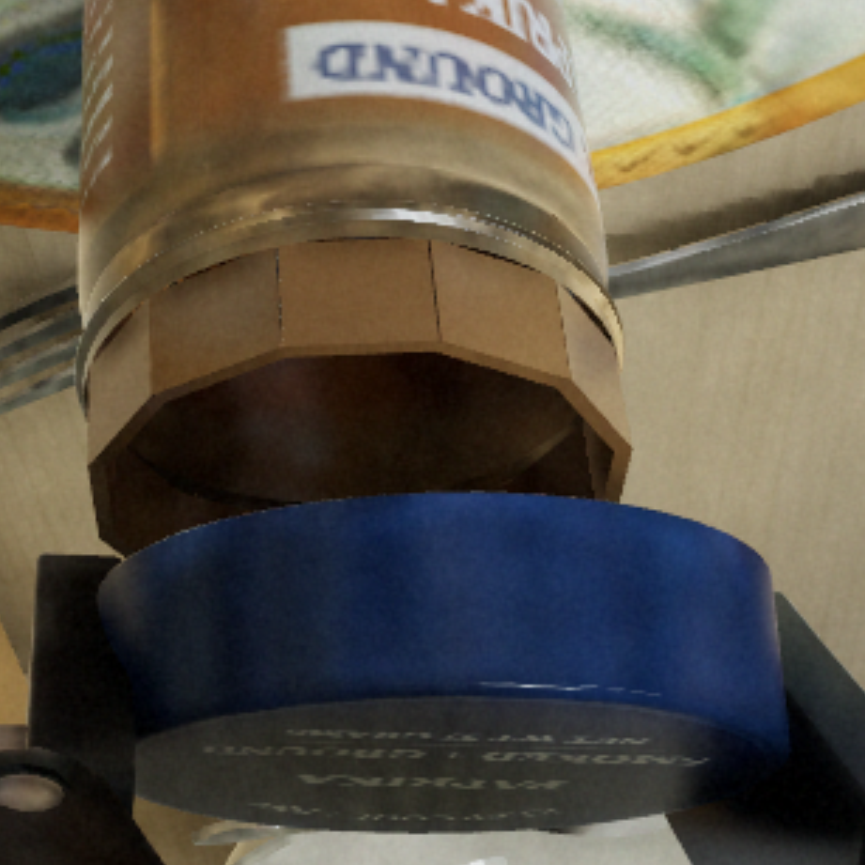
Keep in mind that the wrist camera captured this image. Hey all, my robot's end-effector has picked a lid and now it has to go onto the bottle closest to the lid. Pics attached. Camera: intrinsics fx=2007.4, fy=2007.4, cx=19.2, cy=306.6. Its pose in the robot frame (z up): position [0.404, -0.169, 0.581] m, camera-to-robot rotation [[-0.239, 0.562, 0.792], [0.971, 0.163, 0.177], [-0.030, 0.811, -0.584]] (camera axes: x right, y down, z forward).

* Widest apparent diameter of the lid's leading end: 674 px
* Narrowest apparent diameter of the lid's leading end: 190 px
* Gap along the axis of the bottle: 12 mm
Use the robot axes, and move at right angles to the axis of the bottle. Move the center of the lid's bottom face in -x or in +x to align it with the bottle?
+x
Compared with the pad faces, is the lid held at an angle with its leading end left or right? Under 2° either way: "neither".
neither
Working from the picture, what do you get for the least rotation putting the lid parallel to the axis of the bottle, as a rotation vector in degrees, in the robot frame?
[3, -11, 0]
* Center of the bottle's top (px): (354, 498)
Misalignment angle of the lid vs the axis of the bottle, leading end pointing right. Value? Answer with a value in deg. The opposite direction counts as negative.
1.9
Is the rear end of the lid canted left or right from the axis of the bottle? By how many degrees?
1.9° left
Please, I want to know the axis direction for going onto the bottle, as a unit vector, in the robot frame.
[0.00, 0.00, -1.00]
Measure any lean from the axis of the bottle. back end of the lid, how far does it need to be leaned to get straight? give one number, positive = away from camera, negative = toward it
-10.9°
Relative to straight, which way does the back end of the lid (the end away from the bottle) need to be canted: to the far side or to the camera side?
Camera side
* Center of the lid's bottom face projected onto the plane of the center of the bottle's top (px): (412, 471)
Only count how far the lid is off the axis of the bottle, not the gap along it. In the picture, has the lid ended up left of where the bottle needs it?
No
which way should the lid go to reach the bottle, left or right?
left
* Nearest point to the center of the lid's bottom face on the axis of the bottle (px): (364, 625)
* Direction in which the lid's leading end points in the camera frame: [0.03, -0.91, 0.42]
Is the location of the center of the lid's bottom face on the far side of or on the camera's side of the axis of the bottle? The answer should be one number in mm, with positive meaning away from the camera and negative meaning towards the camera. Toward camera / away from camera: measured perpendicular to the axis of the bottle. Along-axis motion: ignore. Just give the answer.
-4
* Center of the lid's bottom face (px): (424, 600)
